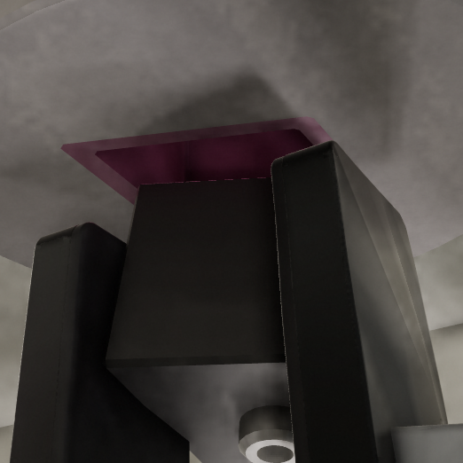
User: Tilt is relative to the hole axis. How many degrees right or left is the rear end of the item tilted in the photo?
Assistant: 5° left.
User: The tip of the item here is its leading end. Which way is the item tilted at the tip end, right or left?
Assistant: Right
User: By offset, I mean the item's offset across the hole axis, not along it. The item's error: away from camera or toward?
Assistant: Away from the camera.
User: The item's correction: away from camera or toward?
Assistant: Toward the camera.
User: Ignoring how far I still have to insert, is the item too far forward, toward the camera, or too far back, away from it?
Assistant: It's too far back.
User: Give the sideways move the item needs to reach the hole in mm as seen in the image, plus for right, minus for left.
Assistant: -4.3 mm
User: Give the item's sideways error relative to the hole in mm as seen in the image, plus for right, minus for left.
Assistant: +4.3 mm
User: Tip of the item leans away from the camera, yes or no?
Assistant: Yes
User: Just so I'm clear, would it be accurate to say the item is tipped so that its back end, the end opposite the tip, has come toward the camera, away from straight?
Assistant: Yes
